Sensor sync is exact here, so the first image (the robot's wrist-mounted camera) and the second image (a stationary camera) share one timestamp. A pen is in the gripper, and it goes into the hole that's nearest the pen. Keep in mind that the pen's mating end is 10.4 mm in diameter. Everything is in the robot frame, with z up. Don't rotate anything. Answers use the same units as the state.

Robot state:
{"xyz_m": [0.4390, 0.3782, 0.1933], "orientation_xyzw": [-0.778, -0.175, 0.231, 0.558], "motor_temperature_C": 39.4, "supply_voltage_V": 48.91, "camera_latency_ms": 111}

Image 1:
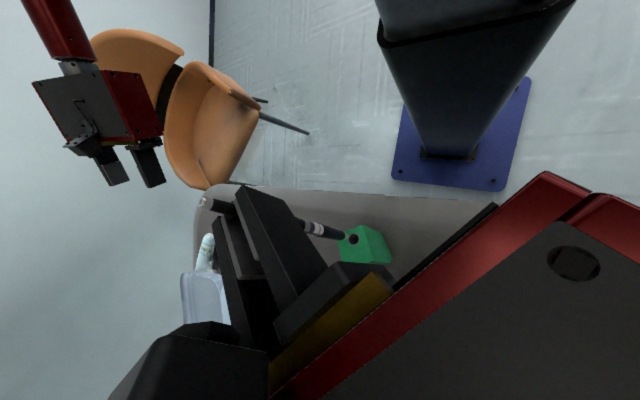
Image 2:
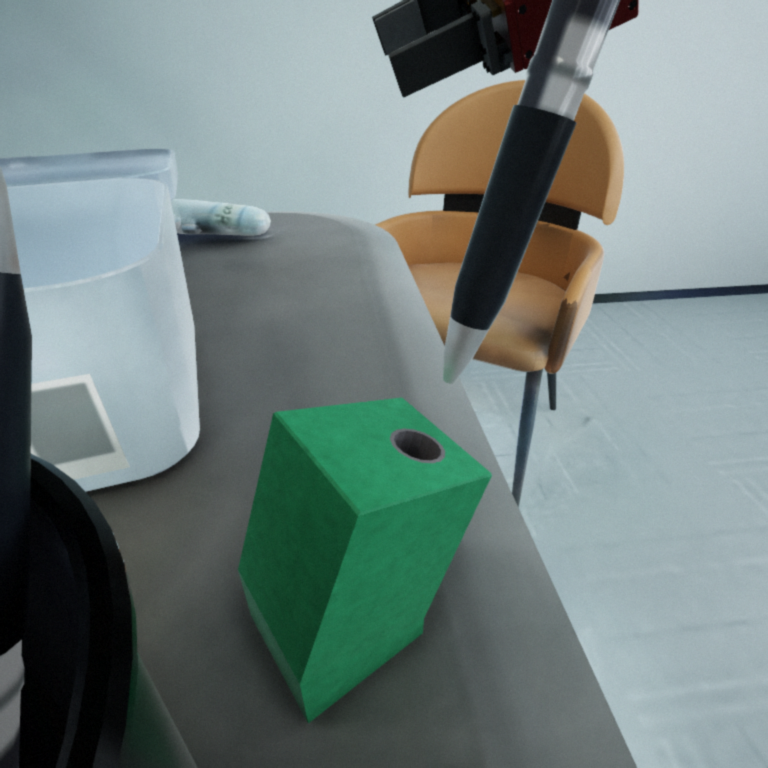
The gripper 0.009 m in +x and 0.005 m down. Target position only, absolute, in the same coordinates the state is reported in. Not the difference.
[0.4480, 0.3782, 0.1883]
